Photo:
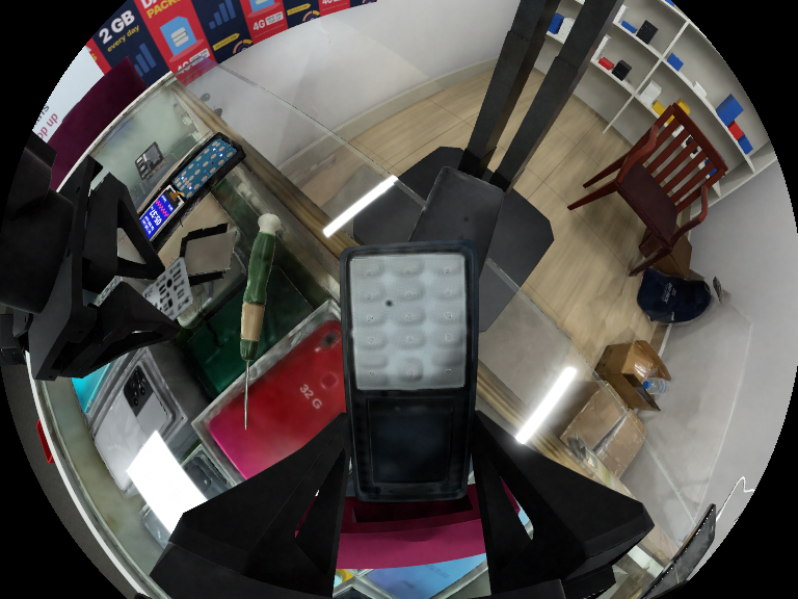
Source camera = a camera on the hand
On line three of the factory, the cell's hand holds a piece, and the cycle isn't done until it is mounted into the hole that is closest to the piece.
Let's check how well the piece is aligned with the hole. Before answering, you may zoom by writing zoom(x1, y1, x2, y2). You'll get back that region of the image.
zoom(180, 119, 660, 599)
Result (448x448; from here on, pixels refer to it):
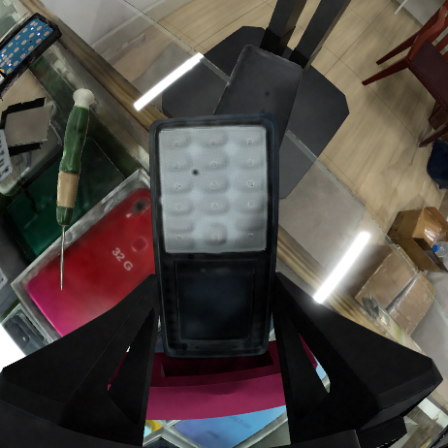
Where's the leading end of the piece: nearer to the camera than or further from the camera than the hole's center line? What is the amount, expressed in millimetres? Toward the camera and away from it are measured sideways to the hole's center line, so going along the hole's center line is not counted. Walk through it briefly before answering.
Leading end at (215, 354), hole at (217, 365)
Gap along the axis ≈ 5.0 mm
Pushed straight in, it lands at (215, 360)
Its miss has a component of 5.2 px further from the camera
Scale that way ≈ 1.43 px/mm
Offset = 5.2 / 1.43 = 3.6 mm
So: further, 3.6 mm
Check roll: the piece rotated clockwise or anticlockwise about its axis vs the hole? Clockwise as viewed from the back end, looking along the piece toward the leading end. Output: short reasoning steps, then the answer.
Across its leading end, its midline runs from (167, 353) to (263, 351)
Matched to the hole, that would run from (166, 357) to (262, 348)
So it's rolled about 6° clockwise
So: clockwise
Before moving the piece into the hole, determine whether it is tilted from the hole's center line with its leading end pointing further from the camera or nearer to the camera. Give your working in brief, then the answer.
Leading end at (215, 354)
50 mm back along its center line: (214, 269)
If it were straight, that would be at (212, 275)
The difference has a component of 6.2 px further from the camera
At about 1.27 px/mm, that's 6.2 / 1.27 = 4.9 mm
Its back end leans asin(4.9 / 50) = 6° that way, so its leading end points nearer to the camera
So: nearer
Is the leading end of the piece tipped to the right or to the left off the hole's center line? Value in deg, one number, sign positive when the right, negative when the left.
-1
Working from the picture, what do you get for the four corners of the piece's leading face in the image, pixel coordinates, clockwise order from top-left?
(167, 350), (262, 348), (264, 355), (166, 357)
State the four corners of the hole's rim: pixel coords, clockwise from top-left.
(161, 361), (268, 350), (274, 364), (160, 376)
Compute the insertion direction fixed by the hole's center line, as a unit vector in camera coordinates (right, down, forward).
[0.05, 0.99, 0.16]
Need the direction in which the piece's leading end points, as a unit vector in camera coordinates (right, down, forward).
[0.03, 1.00, 0.06]
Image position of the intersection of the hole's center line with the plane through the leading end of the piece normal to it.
(216, 360)
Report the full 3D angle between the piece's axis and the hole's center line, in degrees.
6 degrees
